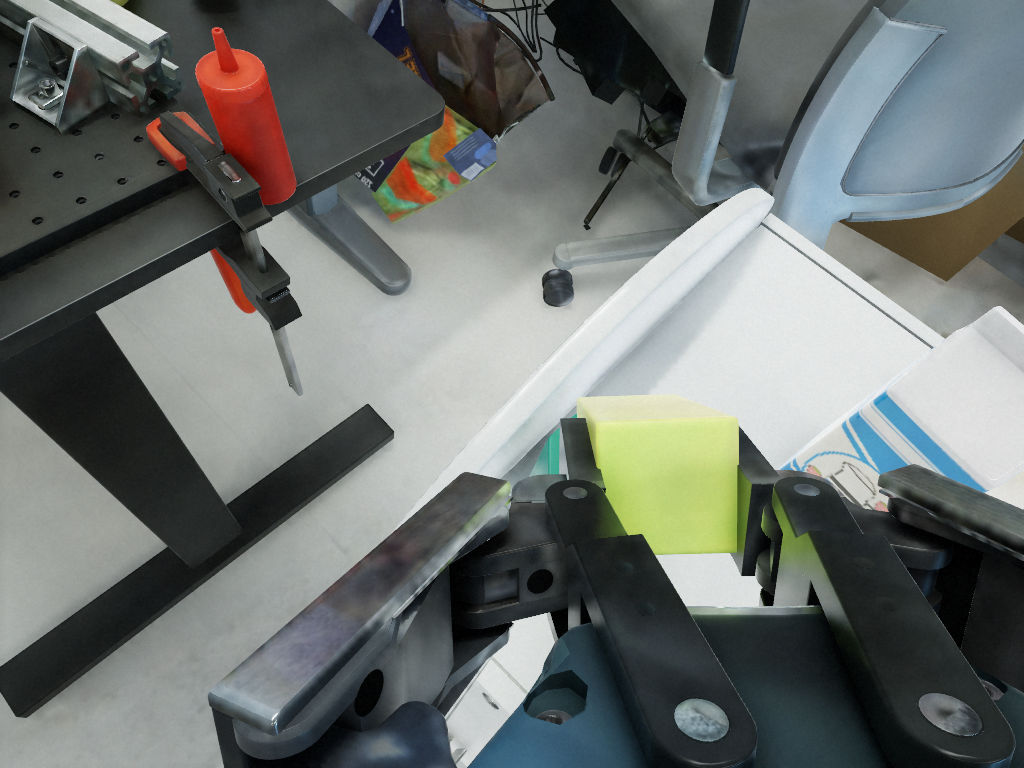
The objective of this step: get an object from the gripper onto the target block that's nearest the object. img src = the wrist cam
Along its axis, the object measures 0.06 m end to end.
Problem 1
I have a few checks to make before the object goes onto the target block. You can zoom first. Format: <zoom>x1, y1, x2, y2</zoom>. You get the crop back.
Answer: <zoom>300, 160, 800, 660</zoom>
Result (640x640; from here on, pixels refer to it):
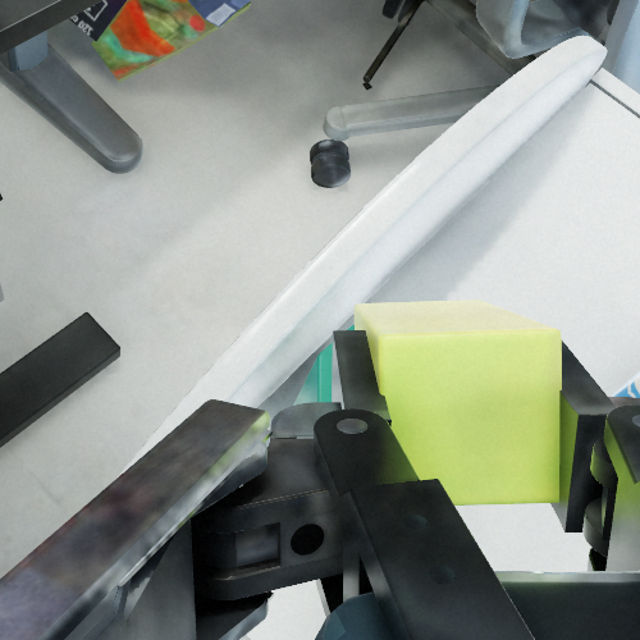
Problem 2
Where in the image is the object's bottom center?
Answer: [419, 363]
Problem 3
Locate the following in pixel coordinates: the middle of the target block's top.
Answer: [393, 388]
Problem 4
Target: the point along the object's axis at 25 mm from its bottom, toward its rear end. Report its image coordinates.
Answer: [436, 381]
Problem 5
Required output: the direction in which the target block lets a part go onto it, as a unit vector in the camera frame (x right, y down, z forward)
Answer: [-0.15, 0.47, 0.87]
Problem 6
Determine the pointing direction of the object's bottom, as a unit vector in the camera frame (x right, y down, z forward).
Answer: [0.03, -0.07, 1.00]
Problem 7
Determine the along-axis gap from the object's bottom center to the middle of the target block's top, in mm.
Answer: 15.9 mm
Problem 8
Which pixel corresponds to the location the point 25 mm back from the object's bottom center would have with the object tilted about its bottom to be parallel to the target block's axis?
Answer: [455, 315]
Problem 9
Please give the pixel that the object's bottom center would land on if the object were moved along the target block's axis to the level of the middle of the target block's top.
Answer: [399, 388]
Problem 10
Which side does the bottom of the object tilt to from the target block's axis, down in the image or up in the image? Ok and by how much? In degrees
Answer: Up, 32°
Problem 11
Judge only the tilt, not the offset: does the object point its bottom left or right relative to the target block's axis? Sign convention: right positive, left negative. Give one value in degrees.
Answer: 9
